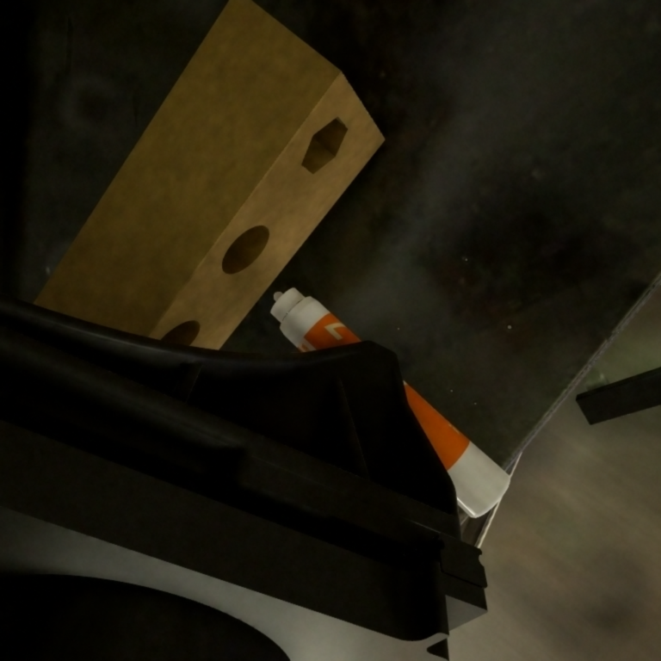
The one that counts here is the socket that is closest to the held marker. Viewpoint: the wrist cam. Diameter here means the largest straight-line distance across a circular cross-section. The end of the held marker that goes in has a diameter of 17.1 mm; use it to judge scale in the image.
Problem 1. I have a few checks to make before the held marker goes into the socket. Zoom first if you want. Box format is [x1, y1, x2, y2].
[140, 180, 330, 370]
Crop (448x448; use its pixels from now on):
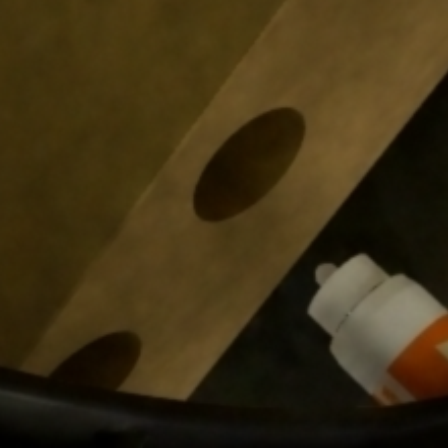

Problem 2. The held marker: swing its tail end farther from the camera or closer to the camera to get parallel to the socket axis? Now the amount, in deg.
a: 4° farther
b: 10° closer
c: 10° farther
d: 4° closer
d

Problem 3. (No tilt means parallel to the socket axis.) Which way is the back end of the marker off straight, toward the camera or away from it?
Away from the camera, by 4°.

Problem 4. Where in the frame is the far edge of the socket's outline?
(272, 188)

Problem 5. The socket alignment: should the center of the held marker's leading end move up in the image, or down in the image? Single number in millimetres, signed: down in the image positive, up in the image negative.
-4

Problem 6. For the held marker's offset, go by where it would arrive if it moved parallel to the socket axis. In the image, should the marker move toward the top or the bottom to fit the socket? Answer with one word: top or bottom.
top

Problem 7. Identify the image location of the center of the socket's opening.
(250, 165)

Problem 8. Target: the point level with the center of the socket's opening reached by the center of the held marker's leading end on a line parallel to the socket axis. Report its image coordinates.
(233, 184)

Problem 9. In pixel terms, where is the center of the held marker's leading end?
(319, 267)

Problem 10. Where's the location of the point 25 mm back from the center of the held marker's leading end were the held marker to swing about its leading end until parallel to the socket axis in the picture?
(434, 378)

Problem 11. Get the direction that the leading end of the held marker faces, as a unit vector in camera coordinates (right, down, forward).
[-0.72, -0.68, 0.15]
